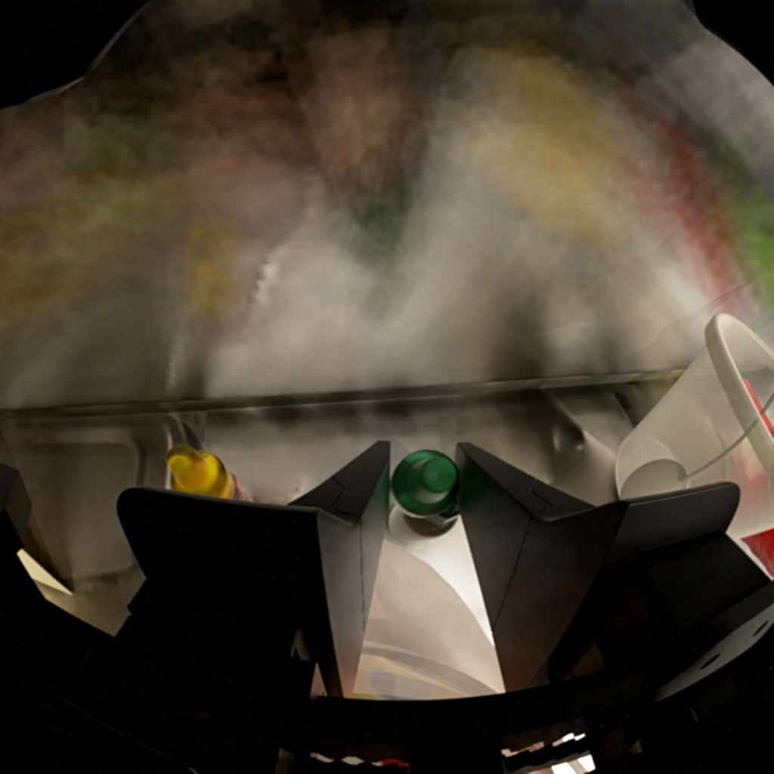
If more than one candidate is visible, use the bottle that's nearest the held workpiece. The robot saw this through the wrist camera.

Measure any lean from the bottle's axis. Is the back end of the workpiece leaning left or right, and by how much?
Left, 8°

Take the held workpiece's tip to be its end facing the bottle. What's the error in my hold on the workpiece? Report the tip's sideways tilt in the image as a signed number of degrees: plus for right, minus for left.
8°

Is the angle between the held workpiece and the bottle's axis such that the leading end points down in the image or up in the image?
Up

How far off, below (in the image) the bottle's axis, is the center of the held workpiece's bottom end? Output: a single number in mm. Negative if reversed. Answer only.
-1

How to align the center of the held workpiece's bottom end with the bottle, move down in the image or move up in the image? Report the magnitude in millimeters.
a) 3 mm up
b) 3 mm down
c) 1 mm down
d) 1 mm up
c
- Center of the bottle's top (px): (447, 496)
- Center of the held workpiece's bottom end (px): (421, 486)
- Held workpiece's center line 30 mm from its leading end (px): (432, 473)
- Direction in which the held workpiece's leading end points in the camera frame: [0.01, 0.38, 0.92]
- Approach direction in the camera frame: [-0.13, 0.55, 0.83]
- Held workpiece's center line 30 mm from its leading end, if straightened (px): (448, 449)
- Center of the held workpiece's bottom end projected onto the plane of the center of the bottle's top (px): (416, 492)
